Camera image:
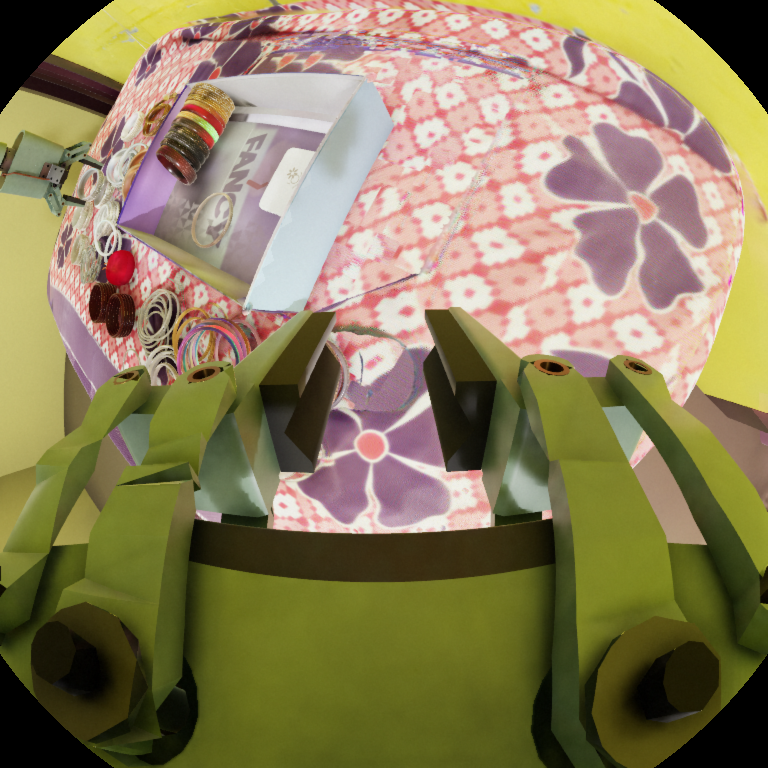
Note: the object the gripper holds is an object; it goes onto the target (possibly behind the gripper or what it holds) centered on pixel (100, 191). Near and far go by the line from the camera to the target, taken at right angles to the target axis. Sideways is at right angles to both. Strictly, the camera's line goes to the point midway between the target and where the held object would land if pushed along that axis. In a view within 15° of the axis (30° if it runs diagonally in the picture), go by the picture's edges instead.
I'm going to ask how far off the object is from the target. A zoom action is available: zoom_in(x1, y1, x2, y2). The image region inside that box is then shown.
zoom_in(50, 130, 150, 230)
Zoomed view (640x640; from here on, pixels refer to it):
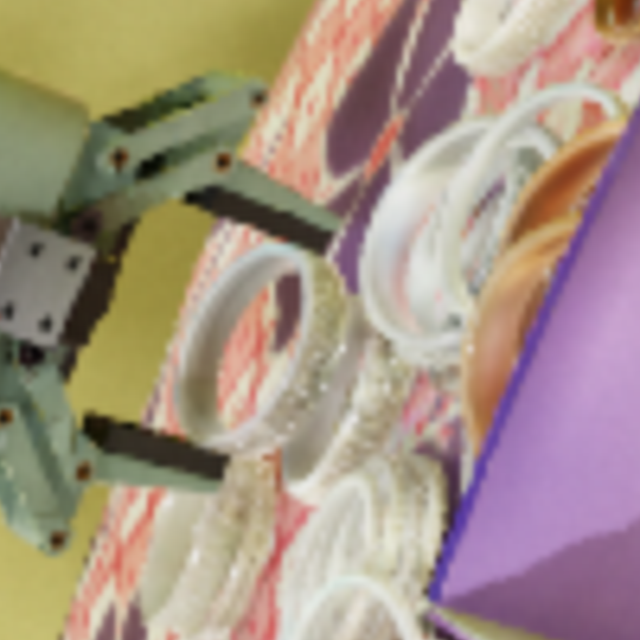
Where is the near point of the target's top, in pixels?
(355, 400)
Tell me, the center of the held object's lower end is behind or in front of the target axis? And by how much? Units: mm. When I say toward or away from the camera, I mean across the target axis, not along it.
Can't tell exactly from this view: probably between 0 mm and 29 mm behind. I'd look again from closer, or from another side.
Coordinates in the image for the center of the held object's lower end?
(278, 355)
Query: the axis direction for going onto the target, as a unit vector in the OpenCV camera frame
[0.29, -0.13, 0.95]
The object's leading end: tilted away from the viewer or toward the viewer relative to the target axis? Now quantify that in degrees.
away, 23.0°
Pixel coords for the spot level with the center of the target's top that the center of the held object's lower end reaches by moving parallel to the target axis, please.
(315, 365)
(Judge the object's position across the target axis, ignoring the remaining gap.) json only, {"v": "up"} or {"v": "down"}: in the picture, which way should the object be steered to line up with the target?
{"v": "down"}
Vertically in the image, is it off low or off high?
High
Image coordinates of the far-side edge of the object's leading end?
(223, 341)
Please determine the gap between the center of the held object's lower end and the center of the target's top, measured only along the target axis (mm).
14 mm
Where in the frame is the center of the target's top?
(325, 392)
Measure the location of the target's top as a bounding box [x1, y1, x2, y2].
[279, 289, 374, 495]
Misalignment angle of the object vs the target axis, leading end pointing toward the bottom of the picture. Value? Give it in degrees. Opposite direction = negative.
2.1
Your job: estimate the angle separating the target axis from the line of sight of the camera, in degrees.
71.3°
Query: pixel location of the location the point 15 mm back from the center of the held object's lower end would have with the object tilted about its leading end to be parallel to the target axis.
(239, 346)
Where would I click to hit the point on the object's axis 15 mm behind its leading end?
(247, 346)
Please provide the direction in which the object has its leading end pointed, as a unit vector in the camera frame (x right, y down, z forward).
[-0.08, -0.28, 0.96]
